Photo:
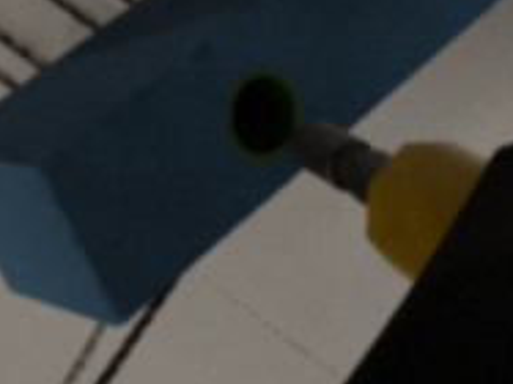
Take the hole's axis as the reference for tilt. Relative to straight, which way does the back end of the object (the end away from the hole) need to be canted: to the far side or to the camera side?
Far side
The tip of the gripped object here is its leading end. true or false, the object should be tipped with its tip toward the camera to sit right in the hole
true
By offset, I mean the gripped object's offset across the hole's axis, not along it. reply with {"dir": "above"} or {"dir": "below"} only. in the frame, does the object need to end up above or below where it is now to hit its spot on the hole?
{"dir": "above"}
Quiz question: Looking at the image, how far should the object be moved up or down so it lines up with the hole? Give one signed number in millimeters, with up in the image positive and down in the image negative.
+2 mm
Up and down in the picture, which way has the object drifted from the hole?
Down
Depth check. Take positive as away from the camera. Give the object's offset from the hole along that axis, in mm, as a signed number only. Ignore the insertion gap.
-6
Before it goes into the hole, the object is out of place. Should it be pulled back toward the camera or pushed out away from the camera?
Pushed out
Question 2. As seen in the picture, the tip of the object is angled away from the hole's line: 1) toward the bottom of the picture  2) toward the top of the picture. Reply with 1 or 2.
2
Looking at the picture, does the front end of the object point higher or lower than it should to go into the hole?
higher
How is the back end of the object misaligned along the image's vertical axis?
Tilted down
